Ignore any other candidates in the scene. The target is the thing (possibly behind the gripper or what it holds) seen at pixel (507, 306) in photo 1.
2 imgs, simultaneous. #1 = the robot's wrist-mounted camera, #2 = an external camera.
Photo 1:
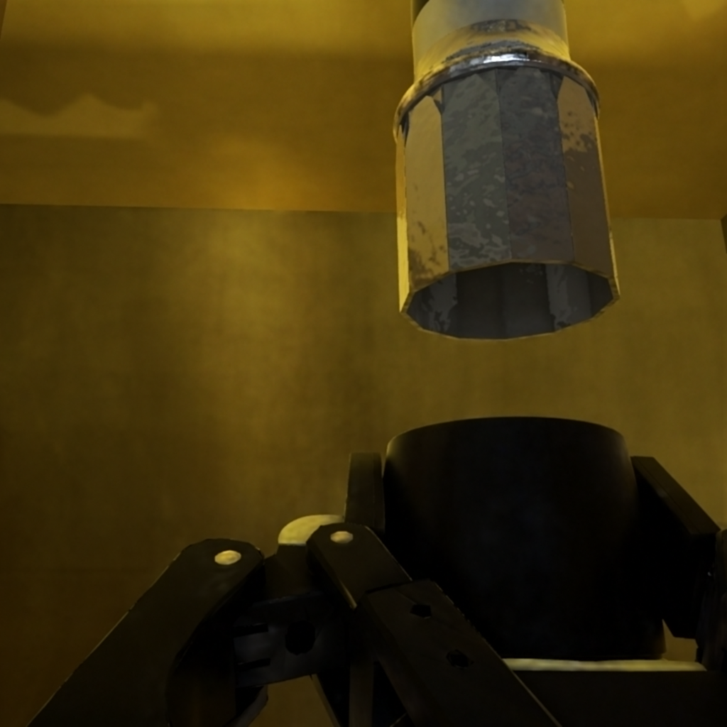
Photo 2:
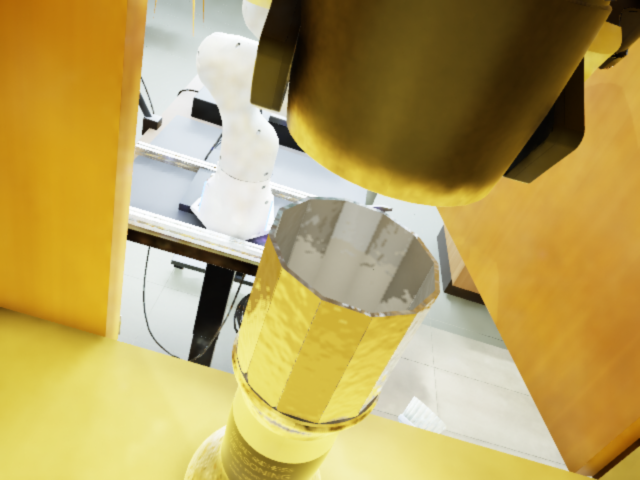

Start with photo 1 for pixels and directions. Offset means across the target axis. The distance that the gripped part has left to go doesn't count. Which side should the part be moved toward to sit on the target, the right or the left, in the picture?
right
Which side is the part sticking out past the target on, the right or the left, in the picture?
left
